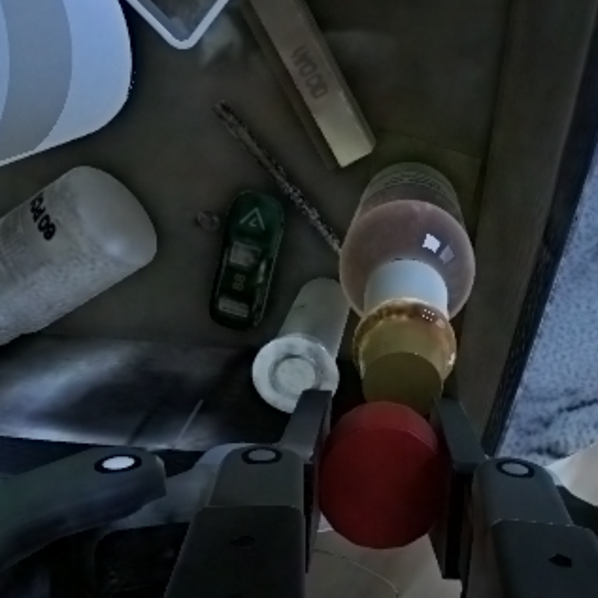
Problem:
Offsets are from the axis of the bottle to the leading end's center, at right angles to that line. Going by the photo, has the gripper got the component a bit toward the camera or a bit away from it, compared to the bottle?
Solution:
A bit away from the camera, 6.7 mm.
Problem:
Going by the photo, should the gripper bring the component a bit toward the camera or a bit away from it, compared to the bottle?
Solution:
A bit toward the camera, 6.7 mm.
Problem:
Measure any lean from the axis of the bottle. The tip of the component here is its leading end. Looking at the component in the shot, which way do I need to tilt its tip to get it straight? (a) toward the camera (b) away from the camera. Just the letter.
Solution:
a
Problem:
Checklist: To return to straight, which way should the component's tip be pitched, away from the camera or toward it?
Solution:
The tip should be pitched 13° toward the camera.
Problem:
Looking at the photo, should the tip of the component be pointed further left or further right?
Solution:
It should be pointed further right.
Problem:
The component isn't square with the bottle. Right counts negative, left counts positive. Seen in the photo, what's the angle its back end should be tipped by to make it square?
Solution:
3°
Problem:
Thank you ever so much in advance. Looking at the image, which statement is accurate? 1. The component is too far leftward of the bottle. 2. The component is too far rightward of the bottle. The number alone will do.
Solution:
1
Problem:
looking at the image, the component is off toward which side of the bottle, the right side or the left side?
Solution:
the left side
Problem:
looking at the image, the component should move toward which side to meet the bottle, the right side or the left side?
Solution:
the right side
